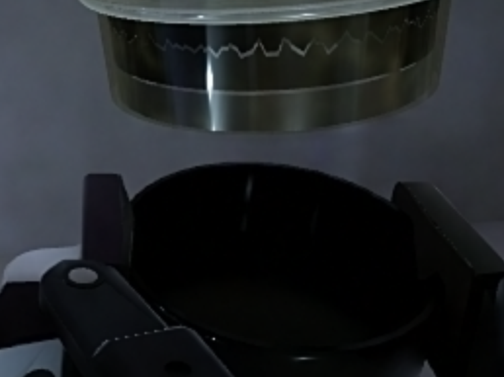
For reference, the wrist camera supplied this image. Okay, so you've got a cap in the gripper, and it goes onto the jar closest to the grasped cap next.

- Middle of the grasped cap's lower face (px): (276, 241)
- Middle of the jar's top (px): (268, 80)
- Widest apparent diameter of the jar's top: 328 px
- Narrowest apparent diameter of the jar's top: 95 px
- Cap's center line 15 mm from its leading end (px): (264, 310)
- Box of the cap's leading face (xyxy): [115, 160, 447, 353]
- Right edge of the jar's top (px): (439, 73)
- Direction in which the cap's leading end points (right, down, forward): [0.02, -0.85, -0.53]
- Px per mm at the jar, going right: 6.7
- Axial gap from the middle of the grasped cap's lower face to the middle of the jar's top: 29 mm
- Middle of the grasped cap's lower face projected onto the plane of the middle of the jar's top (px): (274, 75)
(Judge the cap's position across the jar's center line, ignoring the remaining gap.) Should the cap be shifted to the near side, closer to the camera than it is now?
Yes
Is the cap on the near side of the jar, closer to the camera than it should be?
No
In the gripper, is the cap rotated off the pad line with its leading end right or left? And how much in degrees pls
0°
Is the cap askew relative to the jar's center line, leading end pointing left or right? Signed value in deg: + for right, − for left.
9
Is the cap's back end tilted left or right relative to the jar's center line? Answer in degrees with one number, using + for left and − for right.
9
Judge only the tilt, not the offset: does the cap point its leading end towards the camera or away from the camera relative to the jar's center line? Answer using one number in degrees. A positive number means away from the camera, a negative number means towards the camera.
-8
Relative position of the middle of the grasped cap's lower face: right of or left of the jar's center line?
Right
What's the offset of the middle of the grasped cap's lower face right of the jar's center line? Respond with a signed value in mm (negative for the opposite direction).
1
